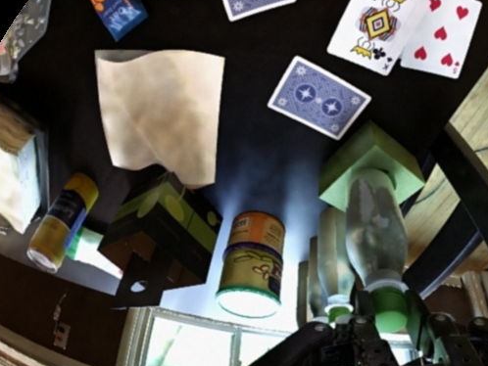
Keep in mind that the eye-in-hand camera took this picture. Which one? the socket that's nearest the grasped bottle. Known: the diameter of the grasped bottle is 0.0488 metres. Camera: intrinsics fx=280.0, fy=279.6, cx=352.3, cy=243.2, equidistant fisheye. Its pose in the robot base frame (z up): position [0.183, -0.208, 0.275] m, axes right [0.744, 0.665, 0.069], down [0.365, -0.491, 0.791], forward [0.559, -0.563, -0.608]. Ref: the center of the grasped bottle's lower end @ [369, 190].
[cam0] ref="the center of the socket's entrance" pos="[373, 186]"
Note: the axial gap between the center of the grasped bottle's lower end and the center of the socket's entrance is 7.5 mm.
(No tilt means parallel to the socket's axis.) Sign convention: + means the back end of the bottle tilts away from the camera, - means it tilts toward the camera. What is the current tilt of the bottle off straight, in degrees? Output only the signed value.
-14
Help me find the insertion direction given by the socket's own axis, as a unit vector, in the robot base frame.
[0.00, 0.00, -1.00]
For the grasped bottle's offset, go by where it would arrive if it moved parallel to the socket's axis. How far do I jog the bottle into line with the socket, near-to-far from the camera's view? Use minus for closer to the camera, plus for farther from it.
+2.7 mm
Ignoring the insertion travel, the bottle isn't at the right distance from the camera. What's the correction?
Move it farther from the camera.
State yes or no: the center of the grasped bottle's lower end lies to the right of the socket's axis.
No
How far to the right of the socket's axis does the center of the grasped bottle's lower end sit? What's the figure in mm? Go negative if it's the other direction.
-4.7
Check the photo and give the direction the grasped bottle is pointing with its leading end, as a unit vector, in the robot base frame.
[0.19, -0.15, -0.97]
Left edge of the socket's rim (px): [349, 190]
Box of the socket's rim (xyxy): [349, 167, 396, 203]
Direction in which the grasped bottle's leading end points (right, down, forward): [-0.02, -0.62, 0.78]
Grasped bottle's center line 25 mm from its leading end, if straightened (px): [372, 207]
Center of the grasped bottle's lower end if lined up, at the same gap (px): [374, 191]
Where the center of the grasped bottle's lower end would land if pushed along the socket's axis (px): [368, 185]
